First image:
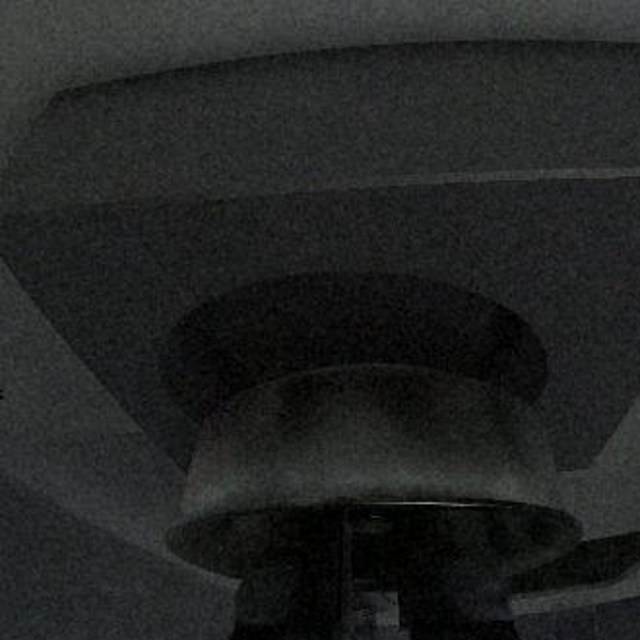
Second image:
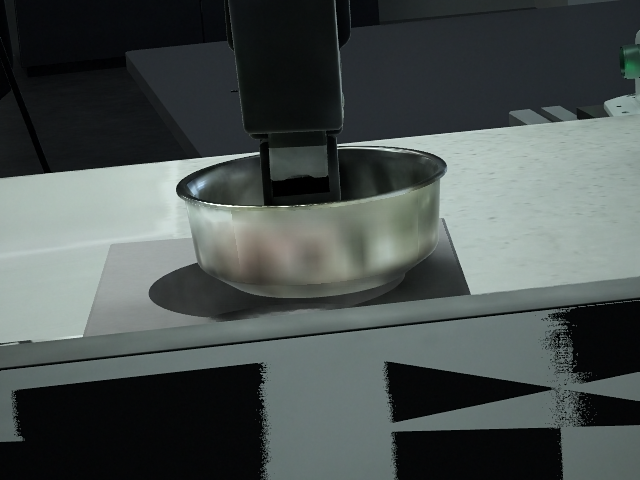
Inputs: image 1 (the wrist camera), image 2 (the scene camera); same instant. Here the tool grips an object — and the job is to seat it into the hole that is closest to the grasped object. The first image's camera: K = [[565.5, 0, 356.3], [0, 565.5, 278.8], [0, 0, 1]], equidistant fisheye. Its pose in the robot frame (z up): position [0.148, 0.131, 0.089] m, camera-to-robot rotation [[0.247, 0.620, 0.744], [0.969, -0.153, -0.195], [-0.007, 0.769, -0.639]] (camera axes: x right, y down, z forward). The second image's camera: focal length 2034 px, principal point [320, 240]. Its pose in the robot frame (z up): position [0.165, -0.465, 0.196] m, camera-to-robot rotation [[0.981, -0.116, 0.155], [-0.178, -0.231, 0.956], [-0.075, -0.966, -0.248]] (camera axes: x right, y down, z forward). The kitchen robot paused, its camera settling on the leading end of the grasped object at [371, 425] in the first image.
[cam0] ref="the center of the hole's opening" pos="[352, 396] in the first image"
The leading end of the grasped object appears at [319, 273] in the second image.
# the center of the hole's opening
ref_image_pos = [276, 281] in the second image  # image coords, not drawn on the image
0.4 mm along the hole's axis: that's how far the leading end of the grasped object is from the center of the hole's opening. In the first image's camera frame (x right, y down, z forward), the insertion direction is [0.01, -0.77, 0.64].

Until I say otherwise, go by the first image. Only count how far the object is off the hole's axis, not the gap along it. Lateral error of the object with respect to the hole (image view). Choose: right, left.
Right
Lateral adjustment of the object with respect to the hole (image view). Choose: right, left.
Left
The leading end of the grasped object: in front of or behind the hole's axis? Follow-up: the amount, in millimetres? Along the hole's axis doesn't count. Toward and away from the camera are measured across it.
Behind, 12 mm
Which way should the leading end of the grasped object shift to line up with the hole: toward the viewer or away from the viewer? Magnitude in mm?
Toward, 12 mm
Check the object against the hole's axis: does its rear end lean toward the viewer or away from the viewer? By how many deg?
Toward, 1°
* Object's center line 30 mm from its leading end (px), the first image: [372, 563]
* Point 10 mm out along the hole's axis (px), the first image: [352, 443]
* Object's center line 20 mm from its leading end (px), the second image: [314, 208]
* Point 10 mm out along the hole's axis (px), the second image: [274, 248]
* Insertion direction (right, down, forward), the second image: [0.07, 0.97, 0.25]
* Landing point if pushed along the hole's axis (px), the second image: [319, 275]
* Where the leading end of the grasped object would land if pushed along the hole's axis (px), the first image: [371, 423]
